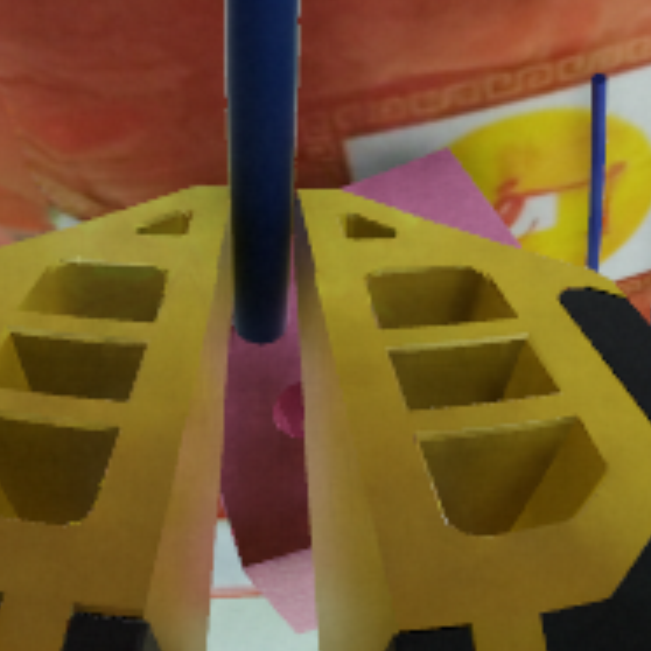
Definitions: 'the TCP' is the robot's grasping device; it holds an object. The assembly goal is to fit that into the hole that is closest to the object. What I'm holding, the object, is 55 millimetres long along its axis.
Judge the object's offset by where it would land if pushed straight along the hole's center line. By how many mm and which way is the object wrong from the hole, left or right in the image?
2.1 mm left

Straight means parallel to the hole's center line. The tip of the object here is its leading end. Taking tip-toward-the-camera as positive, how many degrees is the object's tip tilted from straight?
-4 degrees

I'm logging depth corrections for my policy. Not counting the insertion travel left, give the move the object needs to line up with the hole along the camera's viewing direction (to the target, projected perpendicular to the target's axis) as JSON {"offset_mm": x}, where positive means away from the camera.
{"offset_mm": -2.2}

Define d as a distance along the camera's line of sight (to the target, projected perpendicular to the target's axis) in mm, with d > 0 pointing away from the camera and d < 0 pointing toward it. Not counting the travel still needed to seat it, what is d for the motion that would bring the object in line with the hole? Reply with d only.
-2.2

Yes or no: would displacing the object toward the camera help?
Yes

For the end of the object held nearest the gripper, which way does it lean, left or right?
right

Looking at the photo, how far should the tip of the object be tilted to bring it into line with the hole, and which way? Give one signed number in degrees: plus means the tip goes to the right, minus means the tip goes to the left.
11°
